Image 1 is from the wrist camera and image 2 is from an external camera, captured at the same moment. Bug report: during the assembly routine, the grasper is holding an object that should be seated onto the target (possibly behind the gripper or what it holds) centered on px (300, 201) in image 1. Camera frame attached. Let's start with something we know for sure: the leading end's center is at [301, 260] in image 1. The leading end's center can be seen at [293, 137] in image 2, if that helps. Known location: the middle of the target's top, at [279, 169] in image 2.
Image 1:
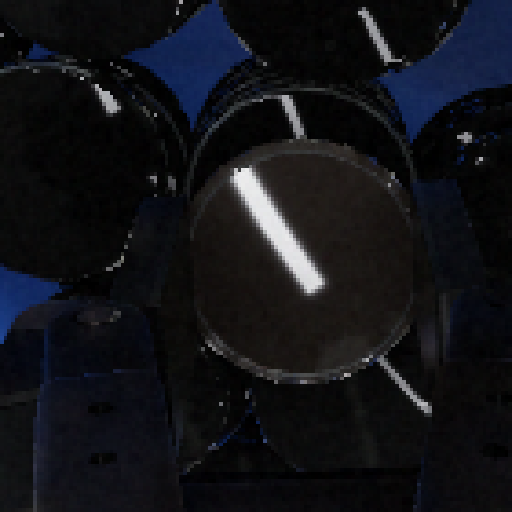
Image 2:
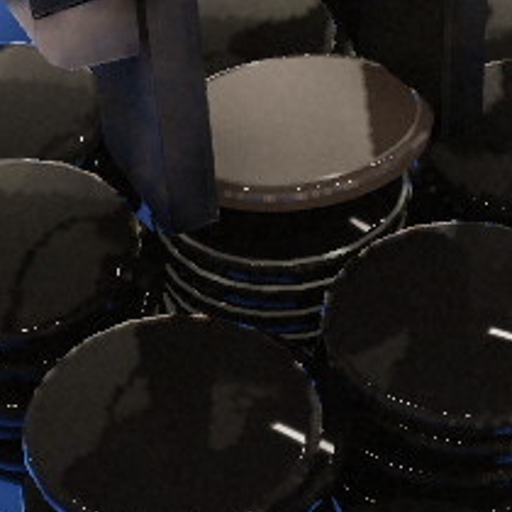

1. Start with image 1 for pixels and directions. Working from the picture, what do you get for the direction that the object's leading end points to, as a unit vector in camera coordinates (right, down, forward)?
[0.06, -0.20, 0.98]
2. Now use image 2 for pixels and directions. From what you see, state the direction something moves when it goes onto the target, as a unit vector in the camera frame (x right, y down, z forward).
[0.07, 0.72, 0.69]
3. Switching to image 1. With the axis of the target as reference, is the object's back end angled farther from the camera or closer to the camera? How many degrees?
10 deg closer
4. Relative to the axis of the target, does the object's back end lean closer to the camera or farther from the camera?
closer
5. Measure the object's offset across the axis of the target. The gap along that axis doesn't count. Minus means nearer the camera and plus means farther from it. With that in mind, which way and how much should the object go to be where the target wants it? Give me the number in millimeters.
-5.6 mm
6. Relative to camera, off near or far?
Far
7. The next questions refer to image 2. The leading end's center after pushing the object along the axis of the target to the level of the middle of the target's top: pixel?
[295, 193]
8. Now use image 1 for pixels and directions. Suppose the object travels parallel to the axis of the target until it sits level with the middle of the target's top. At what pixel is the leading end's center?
[300, 235]
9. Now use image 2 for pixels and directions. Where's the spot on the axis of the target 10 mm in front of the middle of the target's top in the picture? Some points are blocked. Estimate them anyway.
[276, 113]
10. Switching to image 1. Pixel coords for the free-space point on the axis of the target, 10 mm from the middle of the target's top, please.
[301, 225]
